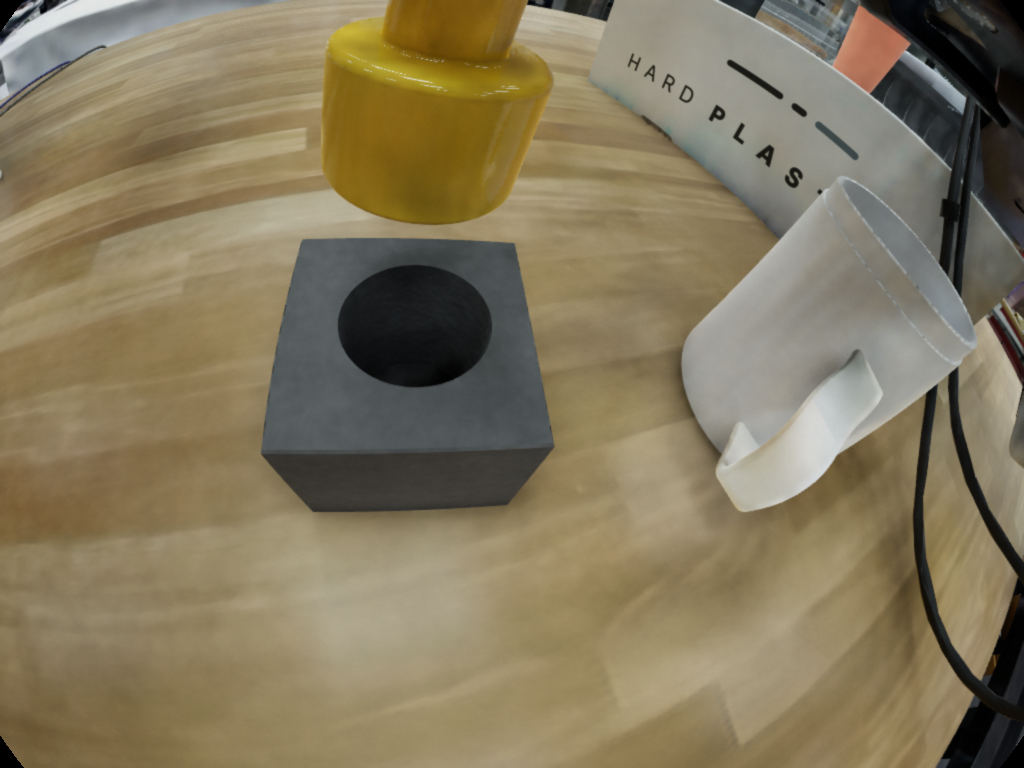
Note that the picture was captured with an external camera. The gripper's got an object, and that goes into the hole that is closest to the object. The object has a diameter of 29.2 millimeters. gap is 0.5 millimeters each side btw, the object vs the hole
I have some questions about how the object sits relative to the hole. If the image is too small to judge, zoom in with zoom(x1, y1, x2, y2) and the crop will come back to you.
zoom(30, 0, 610, 580)
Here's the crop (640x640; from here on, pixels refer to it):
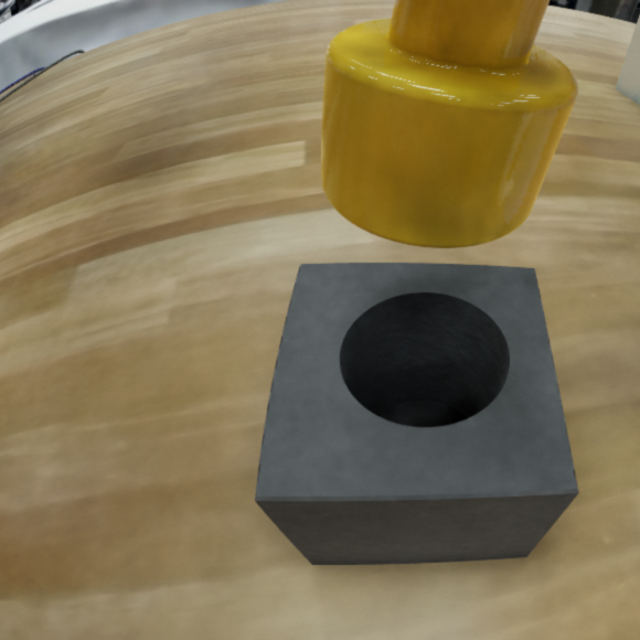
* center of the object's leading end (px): (428, 183)
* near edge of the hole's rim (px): (423, 427)
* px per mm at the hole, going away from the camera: 4.5
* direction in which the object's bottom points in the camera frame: [-0.30, 0.45, 0.84]
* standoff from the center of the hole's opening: 30.8 mm
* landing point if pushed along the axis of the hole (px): (419, 328)
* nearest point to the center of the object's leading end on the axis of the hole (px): (435, 205)
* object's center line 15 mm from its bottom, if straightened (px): (439, 82)

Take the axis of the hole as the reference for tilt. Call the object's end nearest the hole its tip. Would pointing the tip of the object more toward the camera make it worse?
No

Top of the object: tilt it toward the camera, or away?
Away

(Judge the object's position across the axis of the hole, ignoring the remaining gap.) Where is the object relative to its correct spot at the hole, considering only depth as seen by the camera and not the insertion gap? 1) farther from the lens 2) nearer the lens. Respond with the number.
1

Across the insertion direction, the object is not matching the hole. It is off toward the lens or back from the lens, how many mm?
Back from the lens, 5.5 mm.
